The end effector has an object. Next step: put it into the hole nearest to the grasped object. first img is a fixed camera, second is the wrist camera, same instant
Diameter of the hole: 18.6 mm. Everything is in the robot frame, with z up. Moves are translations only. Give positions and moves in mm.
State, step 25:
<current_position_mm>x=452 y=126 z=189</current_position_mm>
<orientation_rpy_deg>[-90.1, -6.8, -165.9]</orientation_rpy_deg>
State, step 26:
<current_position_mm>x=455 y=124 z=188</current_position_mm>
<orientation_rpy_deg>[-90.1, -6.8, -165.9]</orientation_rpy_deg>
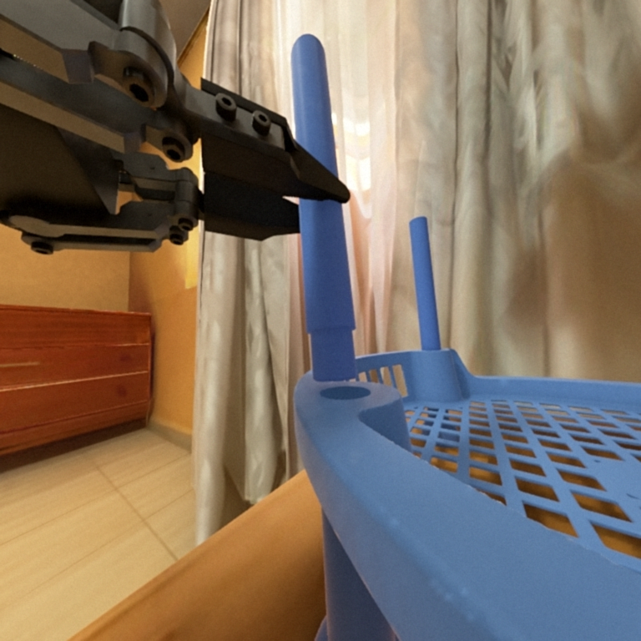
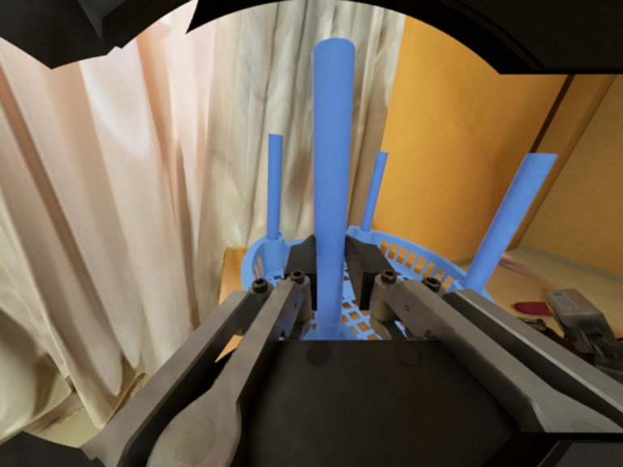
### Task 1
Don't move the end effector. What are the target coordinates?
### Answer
x=455 y=124 z=188
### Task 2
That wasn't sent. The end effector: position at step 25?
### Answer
x=452 y=126 z=189
